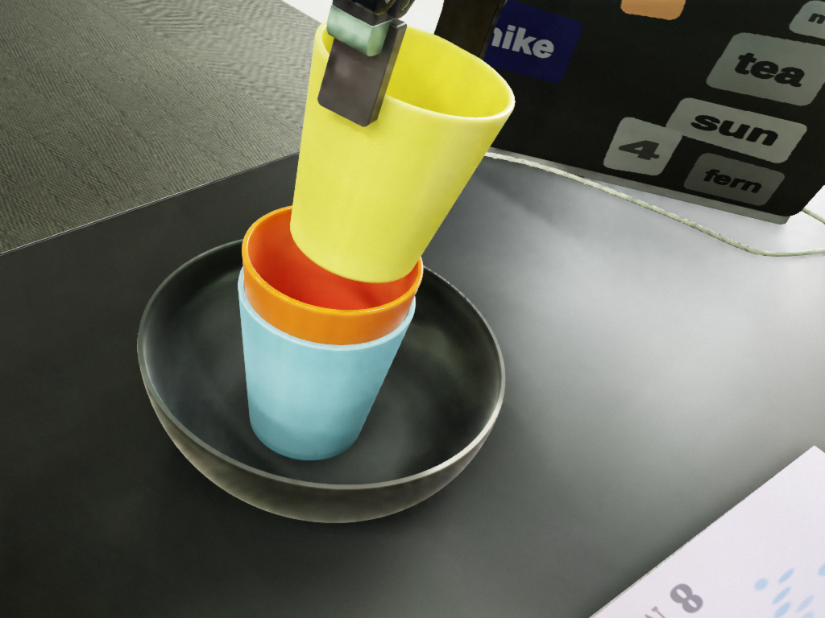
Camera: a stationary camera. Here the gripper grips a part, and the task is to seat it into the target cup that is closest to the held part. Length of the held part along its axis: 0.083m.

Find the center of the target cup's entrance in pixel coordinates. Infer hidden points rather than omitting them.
[334, 254]
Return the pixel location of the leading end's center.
[352, 244]
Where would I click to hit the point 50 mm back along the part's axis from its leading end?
[389, 142]
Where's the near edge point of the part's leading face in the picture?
[347, 280]
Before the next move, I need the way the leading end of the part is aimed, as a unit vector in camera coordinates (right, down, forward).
[-0.33, 0.76, 0.57]
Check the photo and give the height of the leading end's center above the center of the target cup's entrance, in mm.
8 mm
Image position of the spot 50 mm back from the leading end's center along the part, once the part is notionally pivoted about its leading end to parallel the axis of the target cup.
[372, 140]
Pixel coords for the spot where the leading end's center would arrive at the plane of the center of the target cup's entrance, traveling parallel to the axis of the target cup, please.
[350, 258]
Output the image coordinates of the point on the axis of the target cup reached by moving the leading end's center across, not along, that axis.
[337, 240]
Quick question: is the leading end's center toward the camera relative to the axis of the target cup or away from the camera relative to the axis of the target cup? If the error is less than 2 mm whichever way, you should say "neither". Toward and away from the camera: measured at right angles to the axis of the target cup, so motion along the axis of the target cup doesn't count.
neither
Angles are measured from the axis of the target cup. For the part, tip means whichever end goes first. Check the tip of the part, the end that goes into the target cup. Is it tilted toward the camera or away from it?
Toward the camera
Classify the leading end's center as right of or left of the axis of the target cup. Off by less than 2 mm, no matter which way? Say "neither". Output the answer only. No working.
Right
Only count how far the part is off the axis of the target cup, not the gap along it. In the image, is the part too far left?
No
